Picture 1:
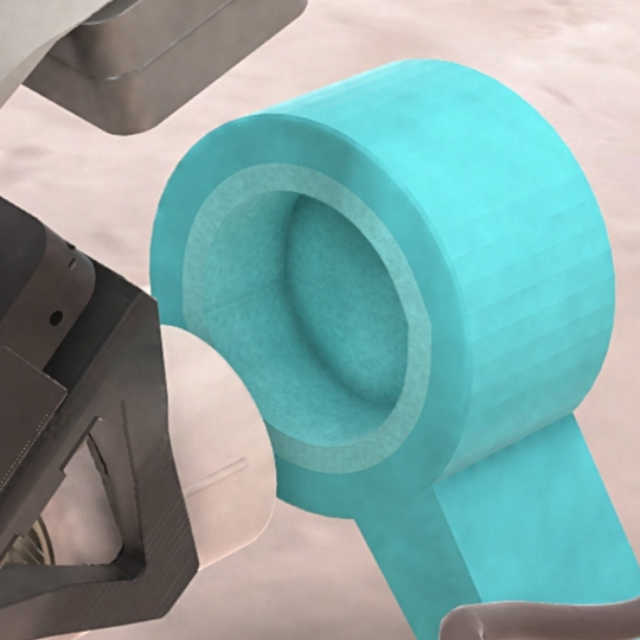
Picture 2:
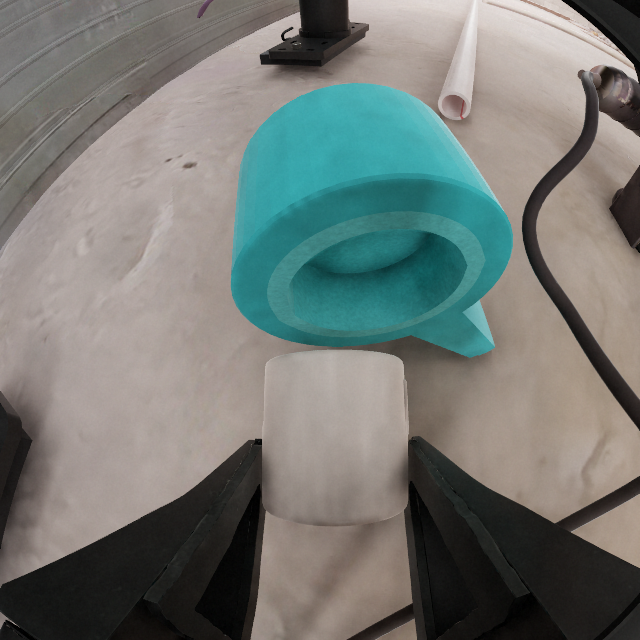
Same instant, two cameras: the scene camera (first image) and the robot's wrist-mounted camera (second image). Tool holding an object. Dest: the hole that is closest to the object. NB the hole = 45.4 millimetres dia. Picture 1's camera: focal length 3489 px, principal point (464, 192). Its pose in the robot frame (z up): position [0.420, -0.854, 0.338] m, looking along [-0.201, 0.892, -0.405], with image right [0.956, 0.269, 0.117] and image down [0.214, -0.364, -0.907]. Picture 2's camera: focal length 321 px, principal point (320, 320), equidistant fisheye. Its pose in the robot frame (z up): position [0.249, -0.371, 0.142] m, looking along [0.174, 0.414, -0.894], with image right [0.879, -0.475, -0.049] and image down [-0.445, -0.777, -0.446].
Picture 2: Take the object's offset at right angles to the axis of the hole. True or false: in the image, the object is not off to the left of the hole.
False
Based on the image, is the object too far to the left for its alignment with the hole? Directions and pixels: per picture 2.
Yes
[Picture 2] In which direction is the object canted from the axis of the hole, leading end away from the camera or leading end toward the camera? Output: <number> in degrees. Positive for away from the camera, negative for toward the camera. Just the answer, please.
-7
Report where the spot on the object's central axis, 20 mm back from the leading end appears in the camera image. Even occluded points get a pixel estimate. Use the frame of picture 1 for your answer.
(109, 479)
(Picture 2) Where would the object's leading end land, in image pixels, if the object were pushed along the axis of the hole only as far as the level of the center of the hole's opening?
(330, 336)
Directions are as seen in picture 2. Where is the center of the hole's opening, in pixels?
(378, 291)
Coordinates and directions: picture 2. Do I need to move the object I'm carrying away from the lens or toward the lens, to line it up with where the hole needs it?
I need to move it toward the lens.
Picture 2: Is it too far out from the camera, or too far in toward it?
Too far out from the camera, 23 mm.
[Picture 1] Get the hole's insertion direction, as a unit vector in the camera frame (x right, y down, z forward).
[0.61, -0.26, 0.75]
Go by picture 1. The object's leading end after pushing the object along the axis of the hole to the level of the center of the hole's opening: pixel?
(234, 417)
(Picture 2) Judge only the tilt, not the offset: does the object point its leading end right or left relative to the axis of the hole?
right
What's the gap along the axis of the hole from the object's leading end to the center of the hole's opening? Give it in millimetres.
9 mm
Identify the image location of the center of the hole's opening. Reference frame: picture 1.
(303, 319)
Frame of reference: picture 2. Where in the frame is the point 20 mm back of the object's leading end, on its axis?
(334, 430)
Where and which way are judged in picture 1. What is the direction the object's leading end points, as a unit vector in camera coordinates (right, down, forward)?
[0.70, -0.33, 0.63]
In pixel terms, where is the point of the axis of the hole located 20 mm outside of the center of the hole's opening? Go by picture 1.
(225, 353)
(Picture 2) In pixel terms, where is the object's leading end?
(334, 364)
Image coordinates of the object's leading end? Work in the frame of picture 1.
(198, 434)
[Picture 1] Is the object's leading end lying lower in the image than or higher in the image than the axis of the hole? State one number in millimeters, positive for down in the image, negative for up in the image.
+11
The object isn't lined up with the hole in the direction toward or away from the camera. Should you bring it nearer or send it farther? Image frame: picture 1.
Nearer
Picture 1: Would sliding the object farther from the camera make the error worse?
Yes
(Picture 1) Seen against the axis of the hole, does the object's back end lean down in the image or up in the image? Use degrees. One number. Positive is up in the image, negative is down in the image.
-2
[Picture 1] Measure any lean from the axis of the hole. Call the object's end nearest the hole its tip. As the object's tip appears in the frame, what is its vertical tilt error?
Tip tilted up
